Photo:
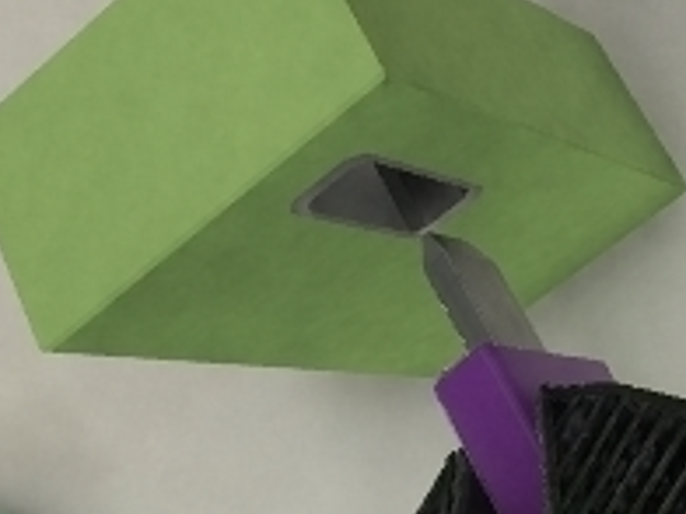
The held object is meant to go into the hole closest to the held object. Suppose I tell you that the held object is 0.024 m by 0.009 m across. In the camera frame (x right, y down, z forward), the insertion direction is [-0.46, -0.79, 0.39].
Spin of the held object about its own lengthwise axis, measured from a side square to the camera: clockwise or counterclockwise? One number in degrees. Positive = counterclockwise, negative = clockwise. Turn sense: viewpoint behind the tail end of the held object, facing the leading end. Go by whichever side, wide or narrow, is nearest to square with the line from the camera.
26
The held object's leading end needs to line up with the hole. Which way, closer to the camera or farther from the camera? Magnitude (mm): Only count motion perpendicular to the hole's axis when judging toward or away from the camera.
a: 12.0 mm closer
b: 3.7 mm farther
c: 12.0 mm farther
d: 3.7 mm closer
b
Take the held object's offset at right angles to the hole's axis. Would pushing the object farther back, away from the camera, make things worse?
No
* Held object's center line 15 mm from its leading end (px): [504, 345]
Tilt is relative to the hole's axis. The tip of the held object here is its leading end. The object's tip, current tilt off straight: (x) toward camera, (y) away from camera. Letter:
y
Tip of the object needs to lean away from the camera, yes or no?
No
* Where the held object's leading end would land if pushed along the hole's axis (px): [409, 175]
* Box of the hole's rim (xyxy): [299, 158, 474, 234]
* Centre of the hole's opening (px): [391, 199]
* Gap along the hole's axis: 8.9 mm
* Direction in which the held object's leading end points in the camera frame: [-0.47, -0.74, 0.48]
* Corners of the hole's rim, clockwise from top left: [299, 209], [363, 158], [474, 190], [417, 234]
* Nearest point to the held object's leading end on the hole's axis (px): [425, 262]
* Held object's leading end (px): [443, 238]
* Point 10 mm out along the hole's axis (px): [429, 270]
